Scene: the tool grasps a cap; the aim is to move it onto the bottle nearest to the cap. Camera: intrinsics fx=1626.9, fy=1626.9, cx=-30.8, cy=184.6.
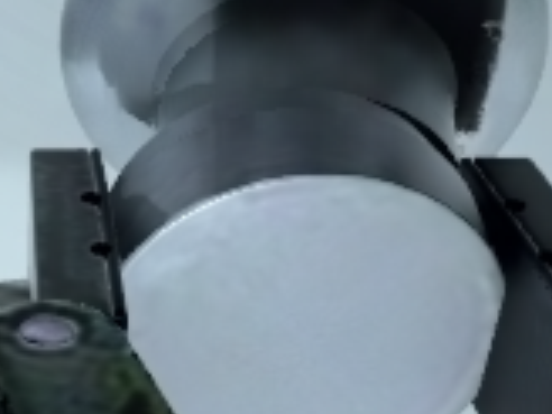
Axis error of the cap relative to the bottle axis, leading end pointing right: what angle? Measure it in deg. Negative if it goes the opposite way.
-6
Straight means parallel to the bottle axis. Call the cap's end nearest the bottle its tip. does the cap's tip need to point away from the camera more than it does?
no
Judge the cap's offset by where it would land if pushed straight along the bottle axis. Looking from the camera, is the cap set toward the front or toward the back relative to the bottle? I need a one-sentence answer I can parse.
It is set toward the front.
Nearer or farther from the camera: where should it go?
farther
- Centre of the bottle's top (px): (308, 204)
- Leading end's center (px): (275, 235)
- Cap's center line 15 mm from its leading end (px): (296, 330)
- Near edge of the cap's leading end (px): (262, 89)
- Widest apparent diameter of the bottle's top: 309 px
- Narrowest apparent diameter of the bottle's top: 210 px
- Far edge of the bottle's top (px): (312, 303)
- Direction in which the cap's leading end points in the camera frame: [0.01, -0.59, 0.81]
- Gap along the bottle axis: 6.0 mm
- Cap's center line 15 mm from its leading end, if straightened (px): (280, 347)
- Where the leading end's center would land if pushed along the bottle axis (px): (273, 193)
